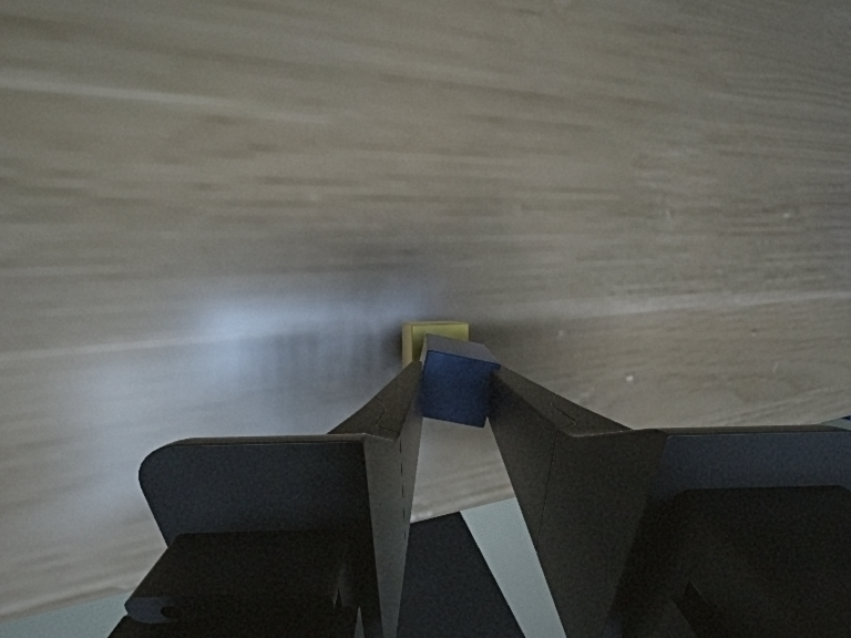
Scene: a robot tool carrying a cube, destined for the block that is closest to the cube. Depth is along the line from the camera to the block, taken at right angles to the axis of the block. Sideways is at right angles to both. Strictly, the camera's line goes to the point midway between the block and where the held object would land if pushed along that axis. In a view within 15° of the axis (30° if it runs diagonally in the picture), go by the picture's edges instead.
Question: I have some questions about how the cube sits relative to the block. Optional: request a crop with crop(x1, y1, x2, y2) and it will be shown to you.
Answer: crop(380, 300, 540, 460)
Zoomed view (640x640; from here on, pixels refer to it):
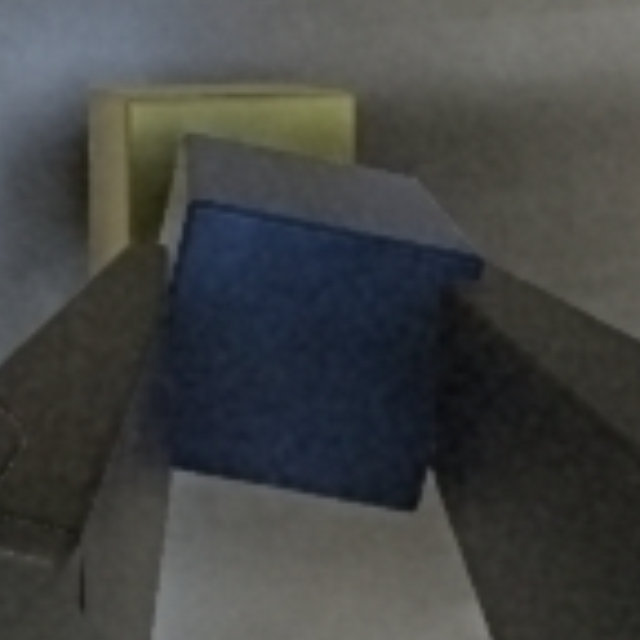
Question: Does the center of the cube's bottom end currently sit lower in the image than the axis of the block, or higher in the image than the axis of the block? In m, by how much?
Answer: 0.0028 m lower
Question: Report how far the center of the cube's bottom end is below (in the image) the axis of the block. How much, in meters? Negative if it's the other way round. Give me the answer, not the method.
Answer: +0.0028
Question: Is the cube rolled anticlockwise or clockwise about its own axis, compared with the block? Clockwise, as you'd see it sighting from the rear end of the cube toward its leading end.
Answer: Clockwise
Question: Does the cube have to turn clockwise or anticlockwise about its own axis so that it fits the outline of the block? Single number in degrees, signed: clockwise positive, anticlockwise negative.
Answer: -11.5
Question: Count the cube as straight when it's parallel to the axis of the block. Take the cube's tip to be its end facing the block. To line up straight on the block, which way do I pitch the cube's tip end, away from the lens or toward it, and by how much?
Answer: Toward the lens, 7.2°
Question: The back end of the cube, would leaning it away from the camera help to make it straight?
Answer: Yes
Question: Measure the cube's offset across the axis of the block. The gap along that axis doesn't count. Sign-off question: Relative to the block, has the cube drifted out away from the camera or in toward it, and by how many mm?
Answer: Out away from the camera, 2.8 mm
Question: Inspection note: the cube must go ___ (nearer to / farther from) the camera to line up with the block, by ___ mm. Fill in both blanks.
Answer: Nearer to, 2.8 mm
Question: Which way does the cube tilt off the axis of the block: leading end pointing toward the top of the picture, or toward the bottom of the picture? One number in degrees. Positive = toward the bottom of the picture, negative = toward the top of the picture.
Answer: -13.5
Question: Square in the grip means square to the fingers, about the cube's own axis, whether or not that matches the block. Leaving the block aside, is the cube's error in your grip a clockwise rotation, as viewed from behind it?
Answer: Yes
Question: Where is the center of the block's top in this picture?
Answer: [246, 214]
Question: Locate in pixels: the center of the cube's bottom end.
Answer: [276, 260]
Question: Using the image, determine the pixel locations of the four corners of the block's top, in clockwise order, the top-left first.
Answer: [126, 96], [358, 90], [359, 325], [128, 342]
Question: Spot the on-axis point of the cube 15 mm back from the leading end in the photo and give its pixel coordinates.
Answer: [292, 313]
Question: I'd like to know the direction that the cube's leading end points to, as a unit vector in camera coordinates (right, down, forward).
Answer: [-0.02, -0.18, 0.98]
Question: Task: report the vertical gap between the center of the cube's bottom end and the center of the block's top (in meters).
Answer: 0.0077
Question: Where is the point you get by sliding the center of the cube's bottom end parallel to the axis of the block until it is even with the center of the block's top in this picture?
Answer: [254, 247]
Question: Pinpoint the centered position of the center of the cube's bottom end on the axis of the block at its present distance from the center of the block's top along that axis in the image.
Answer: [267, 225]
